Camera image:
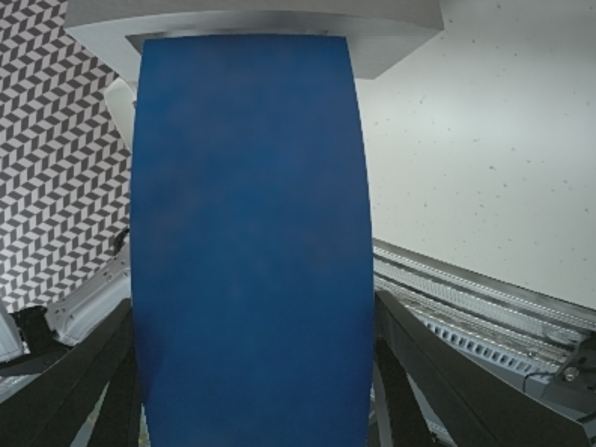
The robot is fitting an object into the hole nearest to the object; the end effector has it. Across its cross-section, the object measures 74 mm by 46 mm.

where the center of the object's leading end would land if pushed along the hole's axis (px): [244, 51]
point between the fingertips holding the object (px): [255, 312]
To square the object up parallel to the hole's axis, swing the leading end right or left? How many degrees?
0 degrees
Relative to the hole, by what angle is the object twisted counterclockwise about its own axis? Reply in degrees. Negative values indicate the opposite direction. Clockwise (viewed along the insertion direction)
0
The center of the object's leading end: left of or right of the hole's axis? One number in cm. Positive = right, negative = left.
+0.73
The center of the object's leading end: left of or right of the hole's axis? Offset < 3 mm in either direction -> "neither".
right
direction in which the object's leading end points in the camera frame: [-0.03, -0.98, 0.21]
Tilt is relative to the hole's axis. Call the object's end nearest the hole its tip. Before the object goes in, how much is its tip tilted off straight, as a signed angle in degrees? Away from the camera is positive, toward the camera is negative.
+11°
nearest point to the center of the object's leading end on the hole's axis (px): [227, 66]
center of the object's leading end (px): [245, 65]
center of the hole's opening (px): [227, 52]
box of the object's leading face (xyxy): [143, 36, 346, 93]
